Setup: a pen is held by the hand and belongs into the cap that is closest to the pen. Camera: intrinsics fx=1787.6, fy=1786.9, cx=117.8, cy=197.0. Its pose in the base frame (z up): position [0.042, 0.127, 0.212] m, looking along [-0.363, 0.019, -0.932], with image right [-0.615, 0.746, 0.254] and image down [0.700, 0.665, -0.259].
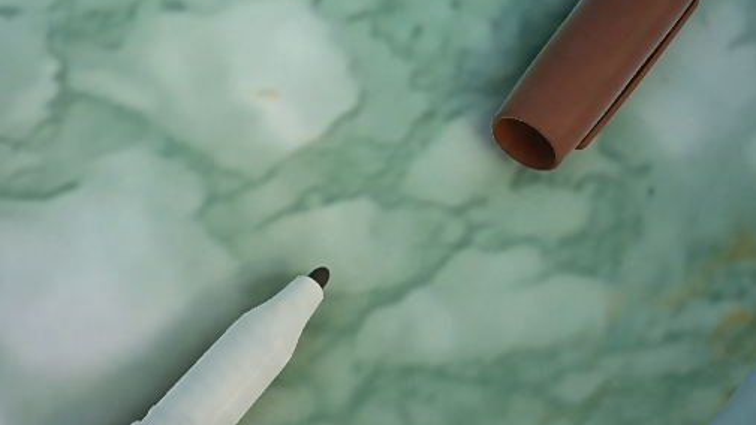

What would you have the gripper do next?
Swing the pen's rear end 3 degrees to the right and 4 degrees further from the camera, pivoting on its leading end. Shift the pen 9.9 mm to the right. Then slide it straight in.
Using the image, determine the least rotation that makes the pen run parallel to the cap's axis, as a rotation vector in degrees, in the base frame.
[0, 4, 3]
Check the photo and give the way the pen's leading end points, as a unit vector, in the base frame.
[-1.00, 0.06, -0.05]
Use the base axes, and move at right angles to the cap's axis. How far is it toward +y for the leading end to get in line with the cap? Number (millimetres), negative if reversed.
9.8
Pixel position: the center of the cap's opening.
(524, 144)
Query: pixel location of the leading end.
(327, 268)
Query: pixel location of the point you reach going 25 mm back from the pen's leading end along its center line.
(204, 406)
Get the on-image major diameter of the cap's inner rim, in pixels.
72 px
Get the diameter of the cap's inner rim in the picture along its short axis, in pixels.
36 px
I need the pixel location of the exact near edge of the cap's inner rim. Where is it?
(536, 130)
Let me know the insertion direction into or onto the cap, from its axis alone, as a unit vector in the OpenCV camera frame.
[0.62, -0.70, 0.35]
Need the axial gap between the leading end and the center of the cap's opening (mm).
31.8 mm
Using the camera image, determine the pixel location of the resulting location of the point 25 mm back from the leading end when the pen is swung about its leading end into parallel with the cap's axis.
(208, 416)
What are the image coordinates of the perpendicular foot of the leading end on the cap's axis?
(389, 318)
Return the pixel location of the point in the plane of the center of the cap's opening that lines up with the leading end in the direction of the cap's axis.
(465, 97)
